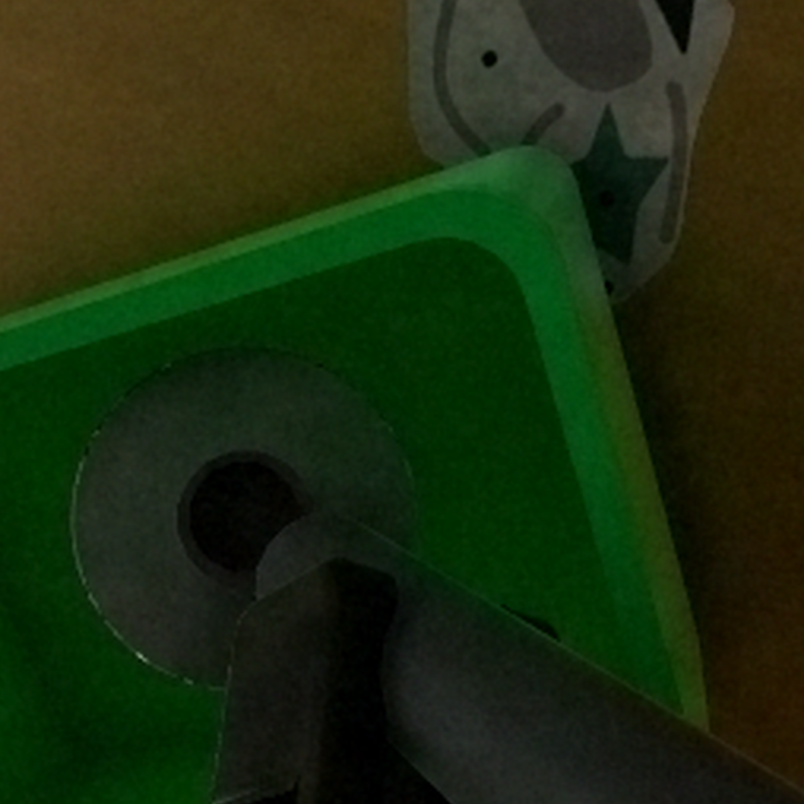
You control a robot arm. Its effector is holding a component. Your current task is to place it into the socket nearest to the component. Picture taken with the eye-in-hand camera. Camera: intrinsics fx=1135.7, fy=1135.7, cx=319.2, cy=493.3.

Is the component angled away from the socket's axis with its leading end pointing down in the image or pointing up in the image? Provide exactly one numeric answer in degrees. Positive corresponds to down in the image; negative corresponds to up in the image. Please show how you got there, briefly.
Leading end at (315, 575)
50 mm back along its center line: (555, 761)
If it were straight, that would be at (363, 617)
The difference has a component of 155.0 px down in the image
At about 13.46 px/mm, that's 155.0 / 13.46 = 11.5 mm
Its tail end leans asin(11.5 / 50) = 13° that way, so its leading end points up in the image
So: -13
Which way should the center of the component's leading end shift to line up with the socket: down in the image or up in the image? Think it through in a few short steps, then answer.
Leading end at (315, 575), socket at (246, 519)
Gap along the axis ≈ 6.7 mm
Pushed straight in, it lands at (312, 572)
Its miss has a component of 53.5 px down in the image
Scale that way ≈ 8.21 px/mm
Offset = 53.5 / 8.21 = 6.5 mm
So: up
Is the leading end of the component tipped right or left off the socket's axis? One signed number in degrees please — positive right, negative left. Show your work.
Leading end at (315, 575)
50 mm back along its center line: (555, 761)
If it were straight, that would be at (363, 617)
The difference has a component of 202.0 px right
At about 13.28 px/mm, that's 202.0 / 13.28 = 15.2 mm
Its tail end leans asin(15.2 / 50) = 18° that way, so its leading end points left
So: -18
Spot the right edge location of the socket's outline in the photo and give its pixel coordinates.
(315, 519)
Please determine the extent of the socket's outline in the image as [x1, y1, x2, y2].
[177, 450, 314, 587]
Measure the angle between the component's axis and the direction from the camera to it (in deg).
28 degrees
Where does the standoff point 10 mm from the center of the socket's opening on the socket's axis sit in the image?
(246, 519)
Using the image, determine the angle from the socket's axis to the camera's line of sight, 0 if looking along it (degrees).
1 degree
